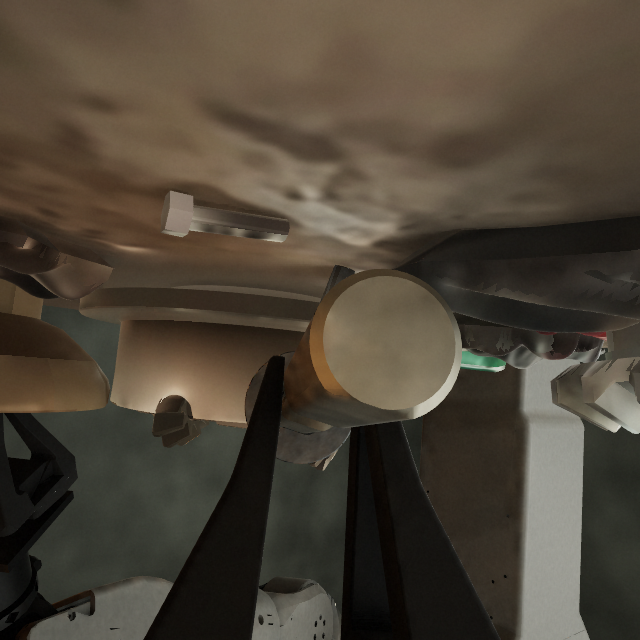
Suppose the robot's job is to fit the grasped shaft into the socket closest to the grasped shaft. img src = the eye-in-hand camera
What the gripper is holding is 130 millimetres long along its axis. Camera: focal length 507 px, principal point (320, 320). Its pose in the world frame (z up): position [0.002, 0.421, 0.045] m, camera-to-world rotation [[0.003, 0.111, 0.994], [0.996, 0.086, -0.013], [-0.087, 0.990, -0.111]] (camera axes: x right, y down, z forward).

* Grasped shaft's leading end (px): (297, 407)
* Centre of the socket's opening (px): (300, 406)
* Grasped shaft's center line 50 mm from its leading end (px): (313, 395)
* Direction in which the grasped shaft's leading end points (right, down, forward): [-0.13, 0.23, 0.96]
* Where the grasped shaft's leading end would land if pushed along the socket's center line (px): (299, 405)
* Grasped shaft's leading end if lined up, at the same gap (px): (298, 407)

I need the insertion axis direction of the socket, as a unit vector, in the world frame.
[1.00, 0.03, 0.00]

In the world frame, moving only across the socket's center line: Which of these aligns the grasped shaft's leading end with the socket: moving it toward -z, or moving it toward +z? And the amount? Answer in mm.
+z, 0.2 mm

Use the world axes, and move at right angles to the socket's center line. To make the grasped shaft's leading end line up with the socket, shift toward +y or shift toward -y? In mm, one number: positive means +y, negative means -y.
0.5

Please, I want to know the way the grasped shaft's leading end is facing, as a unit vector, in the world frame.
[0.98, -0.13, 0.13]

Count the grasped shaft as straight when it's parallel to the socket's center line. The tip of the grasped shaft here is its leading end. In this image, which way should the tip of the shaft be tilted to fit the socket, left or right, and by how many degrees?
Right, 10 degrees

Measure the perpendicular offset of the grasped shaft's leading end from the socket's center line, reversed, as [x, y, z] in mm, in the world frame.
[0.0, 0.5, 0.2]

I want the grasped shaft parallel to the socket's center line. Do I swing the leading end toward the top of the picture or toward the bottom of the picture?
Up
